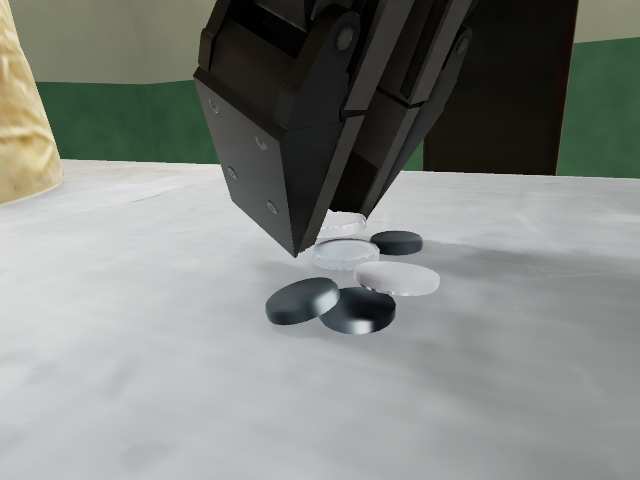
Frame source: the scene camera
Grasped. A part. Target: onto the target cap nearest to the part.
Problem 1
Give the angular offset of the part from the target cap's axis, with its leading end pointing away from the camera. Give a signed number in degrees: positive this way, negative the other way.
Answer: -3
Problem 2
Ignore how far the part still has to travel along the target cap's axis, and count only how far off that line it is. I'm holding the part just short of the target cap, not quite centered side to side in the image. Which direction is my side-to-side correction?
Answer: Rightward.
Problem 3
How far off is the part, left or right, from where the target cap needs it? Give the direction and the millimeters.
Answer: 4 mm left
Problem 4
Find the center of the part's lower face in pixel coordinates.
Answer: (331, 228)
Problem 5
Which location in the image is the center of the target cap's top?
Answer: (344, 248)
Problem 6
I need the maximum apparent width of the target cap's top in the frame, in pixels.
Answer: 69 px
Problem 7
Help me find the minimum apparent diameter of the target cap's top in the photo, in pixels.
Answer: 23 px
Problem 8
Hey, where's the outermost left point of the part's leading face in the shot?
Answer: (296, 231)
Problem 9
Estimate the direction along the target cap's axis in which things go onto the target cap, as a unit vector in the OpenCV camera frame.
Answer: [0.05, 0.95, 0.31]
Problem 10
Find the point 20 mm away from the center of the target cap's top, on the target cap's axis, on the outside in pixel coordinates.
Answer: (342, 176)
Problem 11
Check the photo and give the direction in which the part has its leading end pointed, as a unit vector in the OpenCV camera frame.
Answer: [0.09, 0.96, 0.27]
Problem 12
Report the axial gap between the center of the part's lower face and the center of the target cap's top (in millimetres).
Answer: 6 mm
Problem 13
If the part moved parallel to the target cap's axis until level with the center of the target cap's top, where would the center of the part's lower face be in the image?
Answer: (332, 249)
